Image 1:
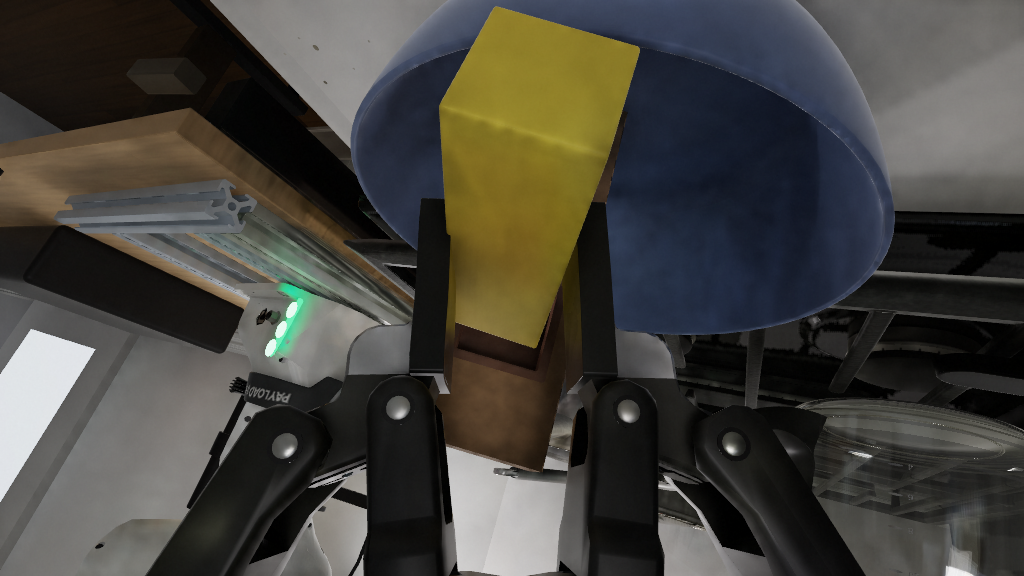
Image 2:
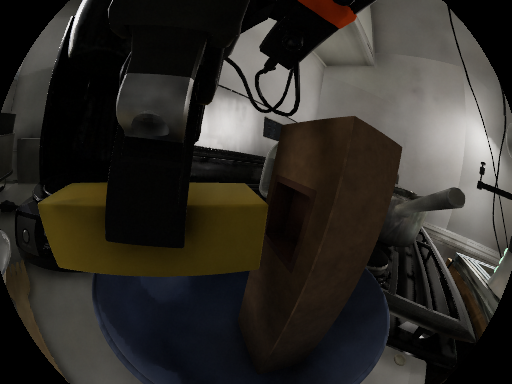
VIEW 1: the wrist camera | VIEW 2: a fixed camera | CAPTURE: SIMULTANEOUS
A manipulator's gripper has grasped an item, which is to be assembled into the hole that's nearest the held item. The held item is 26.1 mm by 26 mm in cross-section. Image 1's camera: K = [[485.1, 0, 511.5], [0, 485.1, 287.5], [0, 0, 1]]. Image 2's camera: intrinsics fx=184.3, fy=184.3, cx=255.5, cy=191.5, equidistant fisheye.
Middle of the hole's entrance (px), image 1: [507, 319]
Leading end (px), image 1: [507, 297]
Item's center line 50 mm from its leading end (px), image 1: [525, 194]
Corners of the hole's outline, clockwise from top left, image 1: [479, 270], [557, 293], [537, 371], [454, 347]
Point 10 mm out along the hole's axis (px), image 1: [509, 310]
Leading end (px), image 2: [251, 223]
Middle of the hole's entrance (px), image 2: [283, 219]
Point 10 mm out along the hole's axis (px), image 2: [262, 217]
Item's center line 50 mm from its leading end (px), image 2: [123, 225]
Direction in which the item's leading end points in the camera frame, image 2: [0.94, 0.00, 0.35]
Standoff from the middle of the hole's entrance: 14.8 mm
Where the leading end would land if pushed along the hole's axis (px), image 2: [284, 225]
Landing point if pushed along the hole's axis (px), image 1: [503, 312]

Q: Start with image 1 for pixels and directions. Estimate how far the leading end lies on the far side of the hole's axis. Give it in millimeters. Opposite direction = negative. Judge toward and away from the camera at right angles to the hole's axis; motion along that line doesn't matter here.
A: 2.2

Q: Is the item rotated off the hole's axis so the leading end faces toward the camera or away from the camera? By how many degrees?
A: Toward, 7°

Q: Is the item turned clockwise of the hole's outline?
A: Yes.

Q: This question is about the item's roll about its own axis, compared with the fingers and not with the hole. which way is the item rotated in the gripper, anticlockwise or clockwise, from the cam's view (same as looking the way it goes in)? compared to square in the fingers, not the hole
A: clockwise

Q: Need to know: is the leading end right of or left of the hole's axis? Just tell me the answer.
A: Left

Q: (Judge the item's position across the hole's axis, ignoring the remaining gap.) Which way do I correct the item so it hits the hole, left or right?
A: right
